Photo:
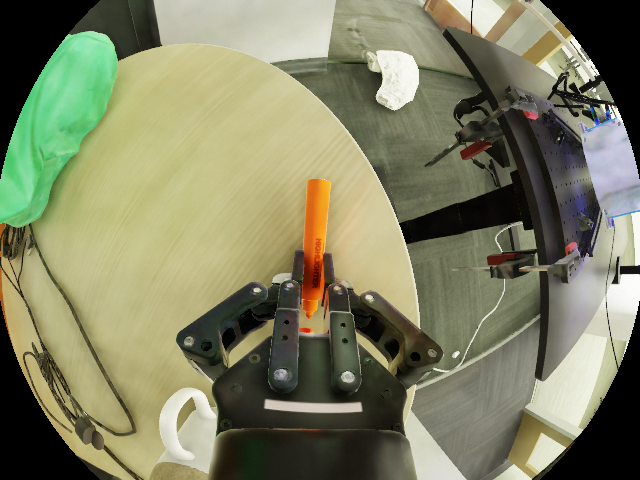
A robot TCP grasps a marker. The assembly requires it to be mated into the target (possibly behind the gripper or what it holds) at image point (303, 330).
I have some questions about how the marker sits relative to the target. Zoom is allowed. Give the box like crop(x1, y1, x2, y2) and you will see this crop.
crop(250, 260, 350, 360)
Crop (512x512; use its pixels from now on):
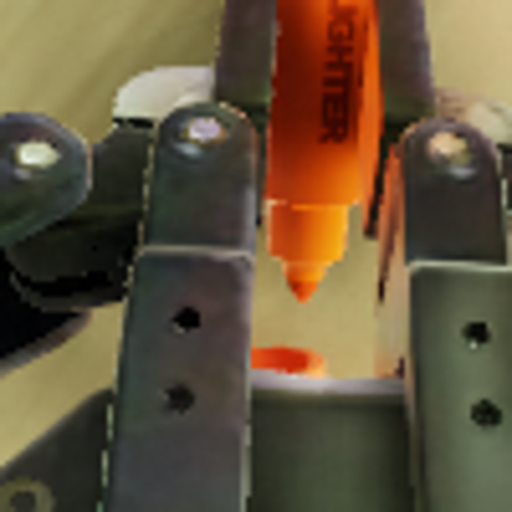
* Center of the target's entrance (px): (271,361)
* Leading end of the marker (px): (301,305)
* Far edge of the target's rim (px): (271,348)
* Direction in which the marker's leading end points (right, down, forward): [-0.07, 1.00, 0.01]
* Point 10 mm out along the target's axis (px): (269,300)
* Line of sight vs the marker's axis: 69°
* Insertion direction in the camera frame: [0.02, 1.00, -0.07]
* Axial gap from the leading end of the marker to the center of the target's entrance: 9 mm
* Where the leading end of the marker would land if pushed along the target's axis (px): (302,361)
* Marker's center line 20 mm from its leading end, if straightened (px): (298,178)

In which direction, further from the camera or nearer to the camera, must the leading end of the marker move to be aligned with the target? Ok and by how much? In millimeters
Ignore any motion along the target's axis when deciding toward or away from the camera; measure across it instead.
Can't tell exactly from this view: probably between 7 mm nearer and 4 mm further. A closer look or another angle would help.

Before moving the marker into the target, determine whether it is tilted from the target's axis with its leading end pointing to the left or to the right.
Left

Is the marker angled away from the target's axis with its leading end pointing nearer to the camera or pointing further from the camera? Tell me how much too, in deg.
5° further

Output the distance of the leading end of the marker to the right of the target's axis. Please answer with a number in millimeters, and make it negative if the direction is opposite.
5

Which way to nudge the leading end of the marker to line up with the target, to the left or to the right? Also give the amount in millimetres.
5 mm left
